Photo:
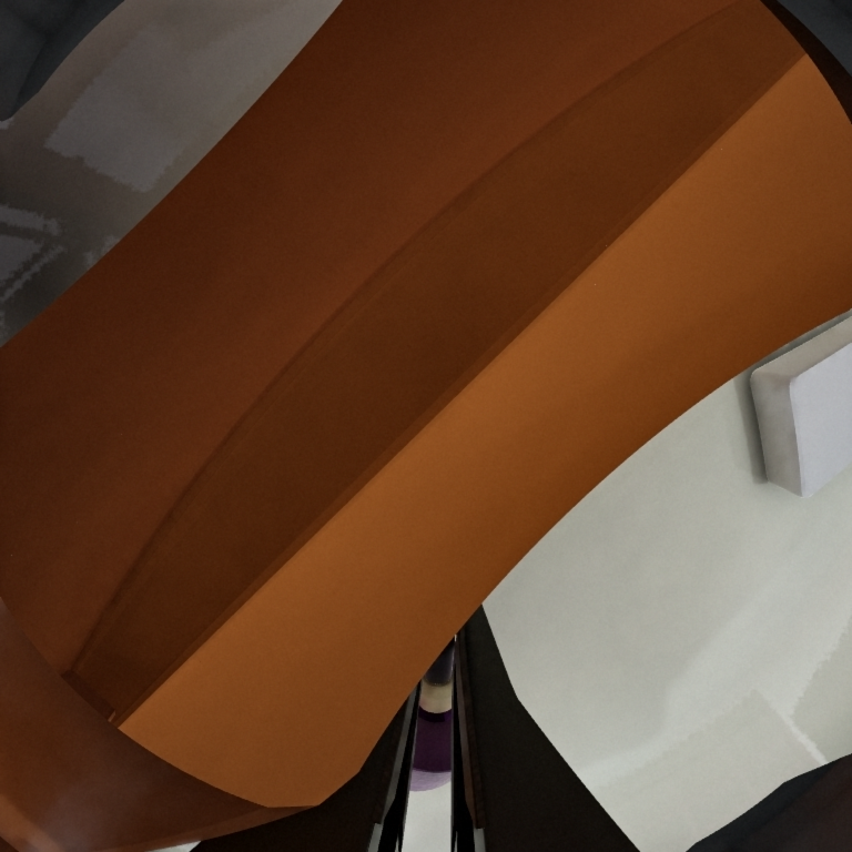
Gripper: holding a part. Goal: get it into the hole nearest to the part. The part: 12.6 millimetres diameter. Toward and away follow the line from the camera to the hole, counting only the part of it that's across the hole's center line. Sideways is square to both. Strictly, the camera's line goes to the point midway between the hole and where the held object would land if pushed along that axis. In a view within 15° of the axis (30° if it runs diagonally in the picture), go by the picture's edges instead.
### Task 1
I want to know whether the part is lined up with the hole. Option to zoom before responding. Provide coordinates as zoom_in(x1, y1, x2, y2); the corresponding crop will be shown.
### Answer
zoom_in(380, 640, 500, 760)
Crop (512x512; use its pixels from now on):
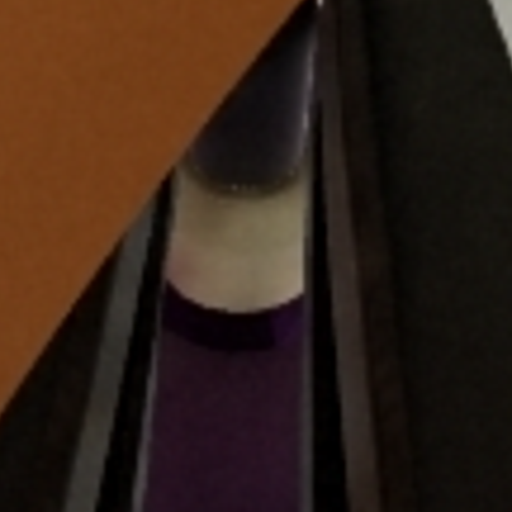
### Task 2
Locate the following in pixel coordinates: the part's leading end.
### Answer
[240, 242]
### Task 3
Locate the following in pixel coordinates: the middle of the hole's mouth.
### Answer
[233, 255]
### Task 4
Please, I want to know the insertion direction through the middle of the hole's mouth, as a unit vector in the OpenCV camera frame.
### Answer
[-0.18, 0.83, 0.53]
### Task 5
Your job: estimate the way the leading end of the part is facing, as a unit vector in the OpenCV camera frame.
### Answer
[-0.01, 0.89, 0.46]
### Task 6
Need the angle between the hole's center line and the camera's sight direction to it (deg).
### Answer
24°
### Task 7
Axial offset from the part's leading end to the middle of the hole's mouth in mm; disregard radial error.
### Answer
3.0 mm
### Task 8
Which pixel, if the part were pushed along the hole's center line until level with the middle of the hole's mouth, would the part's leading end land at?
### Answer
[231, 256]
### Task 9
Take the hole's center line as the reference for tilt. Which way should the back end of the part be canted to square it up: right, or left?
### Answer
It should be canted right.
